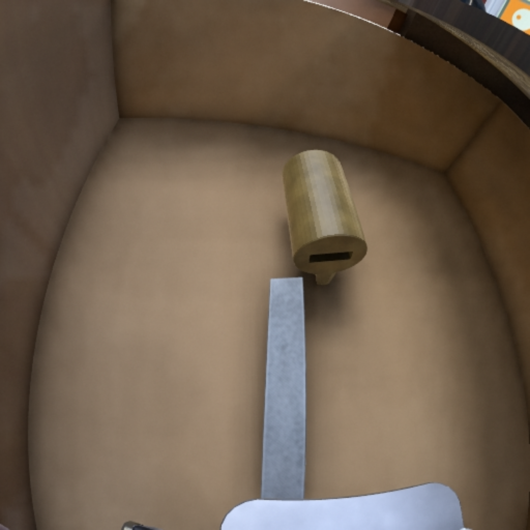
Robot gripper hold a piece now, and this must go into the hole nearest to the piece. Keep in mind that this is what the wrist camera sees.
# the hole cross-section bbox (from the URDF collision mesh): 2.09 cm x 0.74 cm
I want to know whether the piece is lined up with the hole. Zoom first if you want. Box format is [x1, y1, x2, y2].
[180, 230, 370, 420]
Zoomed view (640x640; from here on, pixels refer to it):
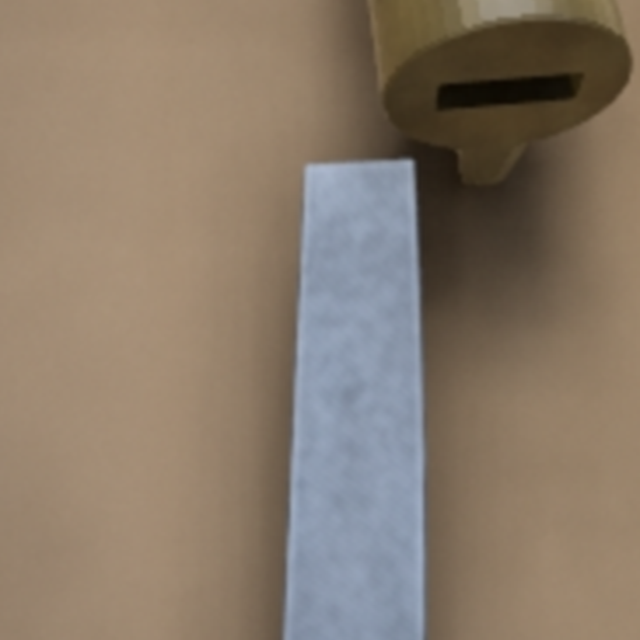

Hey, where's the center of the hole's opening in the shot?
(509, 91)

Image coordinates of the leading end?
(359, 164)

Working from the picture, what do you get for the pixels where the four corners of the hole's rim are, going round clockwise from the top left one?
(438, 84), (585, 72), (575, 98), (435, 110)

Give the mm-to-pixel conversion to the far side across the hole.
3.4

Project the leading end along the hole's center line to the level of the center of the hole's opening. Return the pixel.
(355, 119)

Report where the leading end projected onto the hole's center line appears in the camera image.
(518, 137)

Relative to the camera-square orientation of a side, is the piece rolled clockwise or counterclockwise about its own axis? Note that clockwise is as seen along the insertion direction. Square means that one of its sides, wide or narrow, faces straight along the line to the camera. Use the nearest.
counterclockwise

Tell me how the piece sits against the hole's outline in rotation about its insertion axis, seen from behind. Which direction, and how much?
Counterclockwise, 5.8 degrees

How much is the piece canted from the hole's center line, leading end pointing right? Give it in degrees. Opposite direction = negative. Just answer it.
5.1

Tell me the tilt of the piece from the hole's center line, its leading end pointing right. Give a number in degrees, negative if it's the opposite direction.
5.1
